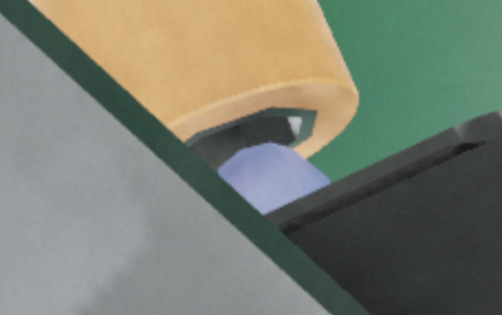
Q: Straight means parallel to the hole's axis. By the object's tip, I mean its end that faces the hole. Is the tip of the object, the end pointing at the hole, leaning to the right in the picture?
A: Yes

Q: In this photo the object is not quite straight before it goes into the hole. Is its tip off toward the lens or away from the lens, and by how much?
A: Away from the lens, 14°

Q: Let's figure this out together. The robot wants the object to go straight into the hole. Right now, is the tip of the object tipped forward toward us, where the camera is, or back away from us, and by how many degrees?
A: Back away from us, 14 degrees.

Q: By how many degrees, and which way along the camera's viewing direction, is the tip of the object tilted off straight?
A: 14° away from the camera

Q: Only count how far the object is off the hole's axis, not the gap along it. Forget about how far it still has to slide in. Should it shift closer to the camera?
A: No

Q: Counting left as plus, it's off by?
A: -2.2 mm

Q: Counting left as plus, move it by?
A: 2.2 mm

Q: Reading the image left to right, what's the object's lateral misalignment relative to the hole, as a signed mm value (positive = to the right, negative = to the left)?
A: +2.2 mm
